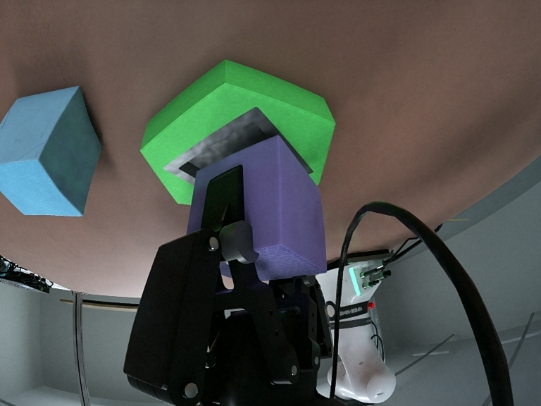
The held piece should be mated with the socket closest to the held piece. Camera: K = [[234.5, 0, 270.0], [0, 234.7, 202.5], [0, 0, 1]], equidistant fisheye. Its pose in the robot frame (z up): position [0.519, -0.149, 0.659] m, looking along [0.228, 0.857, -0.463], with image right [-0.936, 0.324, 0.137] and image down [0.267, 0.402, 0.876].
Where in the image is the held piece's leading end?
[260, 179]

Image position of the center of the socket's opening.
[241, 169]

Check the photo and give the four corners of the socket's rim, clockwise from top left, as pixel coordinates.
[177, 168], [253, 121], [301, 171], [235, 200]

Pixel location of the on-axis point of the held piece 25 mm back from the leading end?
[259, 213]

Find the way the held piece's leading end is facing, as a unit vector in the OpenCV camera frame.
[0.00, -0.87, 0.50]

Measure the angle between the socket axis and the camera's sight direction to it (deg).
53

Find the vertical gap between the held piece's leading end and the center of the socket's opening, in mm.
13.3

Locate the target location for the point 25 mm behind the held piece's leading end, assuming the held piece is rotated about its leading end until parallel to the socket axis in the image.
[265, 213]

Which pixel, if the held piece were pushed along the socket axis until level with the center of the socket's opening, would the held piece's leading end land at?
[258, 164]

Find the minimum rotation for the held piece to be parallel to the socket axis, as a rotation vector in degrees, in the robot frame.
[-4, -7, 0]

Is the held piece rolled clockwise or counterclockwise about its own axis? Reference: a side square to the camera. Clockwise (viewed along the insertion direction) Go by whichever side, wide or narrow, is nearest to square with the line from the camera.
Counterclockwise

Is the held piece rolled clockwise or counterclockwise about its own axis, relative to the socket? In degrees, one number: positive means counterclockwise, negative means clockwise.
-1

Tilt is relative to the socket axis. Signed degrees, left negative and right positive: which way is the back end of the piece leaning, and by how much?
-8°

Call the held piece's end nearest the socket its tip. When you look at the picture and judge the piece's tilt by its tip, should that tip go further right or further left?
The tip should go further left.

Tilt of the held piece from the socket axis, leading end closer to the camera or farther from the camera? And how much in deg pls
2° farther

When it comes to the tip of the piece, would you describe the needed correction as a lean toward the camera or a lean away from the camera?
Toward

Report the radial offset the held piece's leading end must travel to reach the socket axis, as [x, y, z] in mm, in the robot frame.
[12.5, -0.5, 0.0]

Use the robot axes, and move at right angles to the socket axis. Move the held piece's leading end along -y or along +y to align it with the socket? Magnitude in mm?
0.5 mm -y

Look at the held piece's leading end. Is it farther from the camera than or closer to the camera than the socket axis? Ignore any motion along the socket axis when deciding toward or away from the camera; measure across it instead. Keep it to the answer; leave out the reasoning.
Closer
